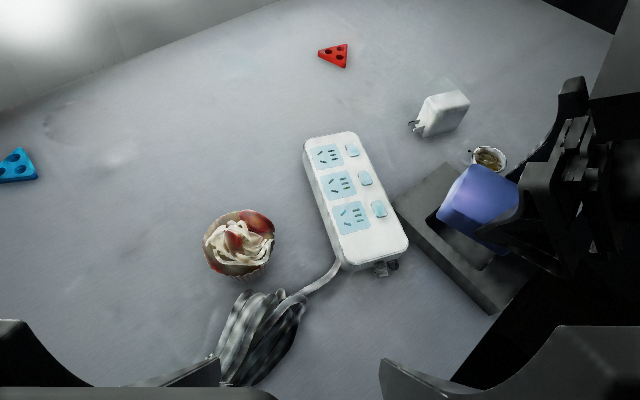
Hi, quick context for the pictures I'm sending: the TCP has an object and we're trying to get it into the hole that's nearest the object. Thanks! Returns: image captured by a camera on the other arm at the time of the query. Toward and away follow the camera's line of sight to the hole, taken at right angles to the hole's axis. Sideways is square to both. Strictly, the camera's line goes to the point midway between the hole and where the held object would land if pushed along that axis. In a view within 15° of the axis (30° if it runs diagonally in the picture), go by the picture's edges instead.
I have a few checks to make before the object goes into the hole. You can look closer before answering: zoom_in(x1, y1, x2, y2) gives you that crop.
zoom_in(350, 150, 530, 330)
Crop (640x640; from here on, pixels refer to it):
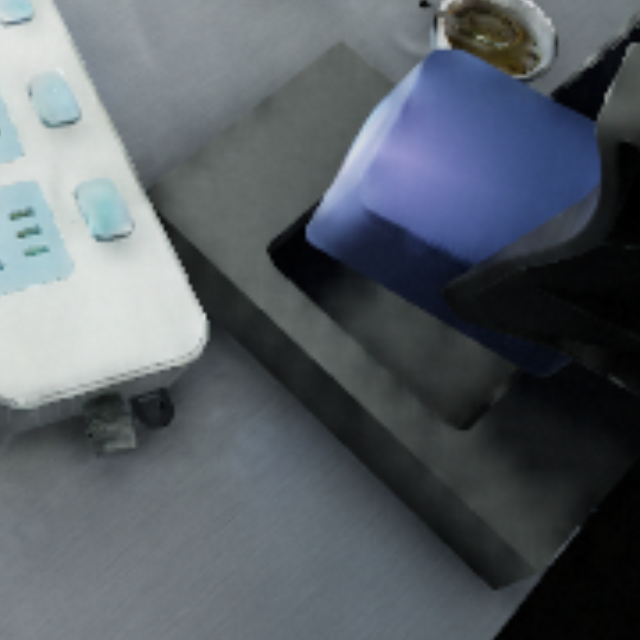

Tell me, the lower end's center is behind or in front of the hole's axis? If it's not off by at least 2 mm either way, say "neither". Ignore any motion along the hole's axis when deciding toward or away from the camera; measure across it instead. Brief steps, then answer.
Lower end at (456, 233), hole at (416, 284)
Gap along the axis ≈ 23.3 mm
Pushed straight in, it lands at (420, 269)
Its miss has a component of 13.8 px away from the viewer
Scale that way ≈ 2.69 px/mm
Offset = 13.8 / 2.69 = 5.1 mm
=> behind

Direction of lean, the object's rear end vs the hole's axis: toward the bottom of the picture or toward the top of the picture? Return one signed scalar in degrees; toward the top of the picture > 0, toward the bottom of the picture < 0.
-4

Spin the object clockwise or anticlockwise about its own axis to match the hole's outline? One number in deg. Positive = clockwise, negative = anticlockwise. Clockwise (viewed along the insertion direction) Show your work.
Across its lower end, its midline runs from (339, 166) to (579, 304)
Matched to the hole, that would run from (358, 143) to (562, 330)
So it's rolled about 16° anticlockwise
=> 16

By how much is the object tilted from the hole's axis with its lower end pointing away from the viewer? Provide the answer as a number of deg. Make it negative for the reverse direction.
5

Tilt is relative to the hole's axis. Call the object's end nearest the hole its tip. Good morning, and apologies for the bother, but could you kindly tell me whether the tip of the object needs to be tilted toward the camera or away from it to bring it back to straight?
Toward

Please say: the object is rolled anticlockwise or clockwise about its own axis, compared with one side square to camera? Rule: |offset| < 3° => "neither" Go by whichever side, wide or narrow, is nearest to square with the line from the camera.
anticlockwise
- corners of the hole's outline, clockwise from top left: (257, 251), (377, 150), (577, 317), (460, 438)
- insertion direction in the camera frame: [-0.05, 0.51, 0.86]
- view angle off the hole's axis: 37°
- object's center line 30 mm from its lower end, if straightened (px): (510, 180)
